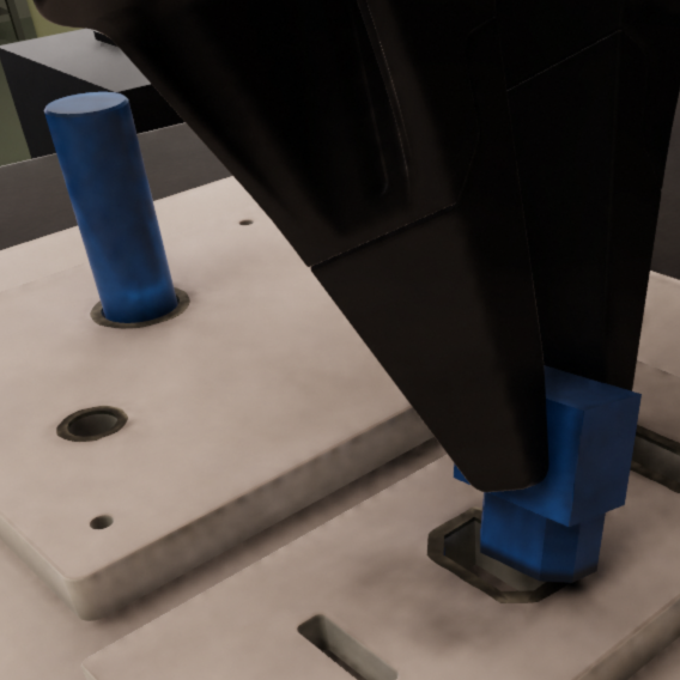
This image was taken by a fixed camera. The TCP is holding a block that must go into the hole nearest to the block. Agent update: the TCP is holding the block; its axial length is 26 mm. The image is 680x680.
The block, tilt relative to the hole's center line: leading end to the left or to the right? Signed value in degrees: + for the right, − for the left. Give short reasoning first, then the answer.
Leading end at x=529, y=557
20 mm back along its center line: x=544, y=422
If it were straight, that would be at x=532, y=437
The difference has a component of 13.1 px to the right
At about 7.68 px/mm, that's 13.1 / 7.68 = 1.7 mm
Its upper end leans asin(1.7 / 20) = 5° that way, so its leading end points to the left
Answer: -5

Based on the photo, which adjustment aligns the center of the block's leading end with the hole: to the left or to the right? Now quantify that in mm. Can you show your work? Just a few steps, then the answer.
Leading end at x=529, y=557, hole at x=495, y=557
Gap along the axis ≈ 2.3 mm
Pushed straight in, it lands at x=529, y=570
Its miss has a component of 34.3 px to the right
Scale that way ≈ 6.87 px/mm
Offset = 34.3 / 6.87 = 5.0 mm
Answer: left, 5.0 mm

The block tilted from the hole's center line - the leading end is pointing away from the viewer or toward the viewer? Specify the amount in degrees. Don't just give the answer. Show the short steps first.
If it were straight, the block would be seen about 51° from end-on
It's seen about 64° from end-on
Its upper end leans 64 - 51 = 13° away from the viewer, so its leading end points toward the viewer
Answer: toward, 13°

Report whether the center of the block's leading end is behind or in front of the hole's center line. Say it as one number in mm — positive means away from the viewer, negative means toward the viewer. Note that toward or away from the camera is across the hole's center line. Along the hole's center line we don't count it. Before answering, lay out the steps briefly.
Leading end at x=529, y=557, hole at x=495, y=557
Gap along the axis ≈ 2.3 mm
Pushed straight in, it lands at x=529, y=570
Its miss has a component of 13.0 px toward the viewer
Scale that way ≈ 4.39 px/mm
Offset = 13.0 / 4.39 = 3.0 mm
Answer: -3.0
